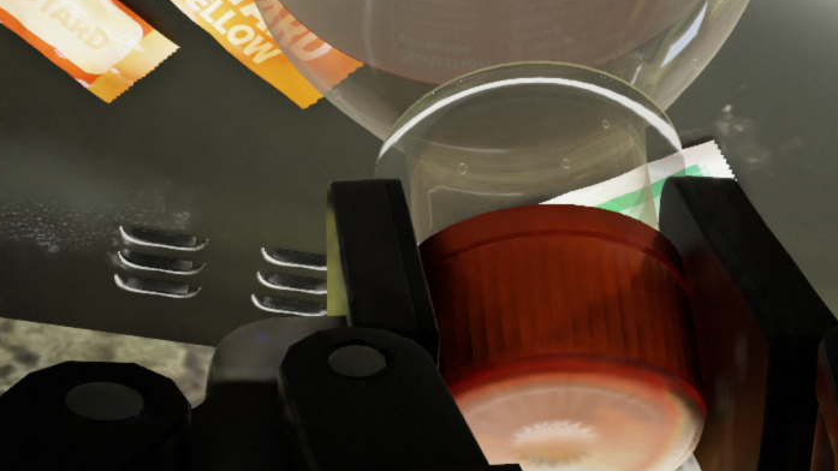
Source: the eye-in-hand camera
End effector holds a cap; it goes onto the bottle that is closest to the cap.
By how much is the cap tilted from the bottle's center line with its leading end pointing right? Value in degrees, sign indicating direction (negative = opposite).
-0.4
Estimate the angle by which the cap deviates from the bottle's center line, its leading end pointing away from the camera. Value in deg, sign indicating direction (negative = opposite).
-8.9
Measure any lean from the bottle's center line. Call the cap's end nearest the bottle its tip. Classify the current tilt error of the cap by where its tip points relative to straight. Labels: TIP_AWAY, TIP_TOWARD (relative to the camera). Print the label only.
TIP_TOWARD
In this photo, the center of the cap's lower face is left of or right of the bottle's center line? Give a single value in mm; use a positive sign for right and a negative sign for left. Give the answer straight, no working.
-0.5
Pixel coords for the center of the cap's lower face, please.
(535, 293)
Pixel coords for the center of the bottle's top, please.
(529, 190)
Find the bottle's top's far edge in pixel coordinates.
(540, 295)
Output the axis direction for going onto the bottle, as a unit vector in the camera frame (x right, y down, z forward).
[0.03, -0.67, 0.74]
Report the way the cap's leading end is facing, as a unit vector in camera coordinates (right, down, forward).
[0.00, -0.77, 0.63]
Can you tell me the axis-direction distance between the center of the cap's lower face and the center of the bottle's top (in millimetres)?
14.8 mm
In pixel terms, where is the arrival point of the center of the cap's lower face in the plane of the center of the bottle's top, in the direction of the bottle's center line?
(524, 190)
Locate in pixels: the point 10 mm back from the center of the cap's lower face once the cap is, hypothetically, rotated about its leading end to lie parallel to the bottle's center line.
(544, 370)
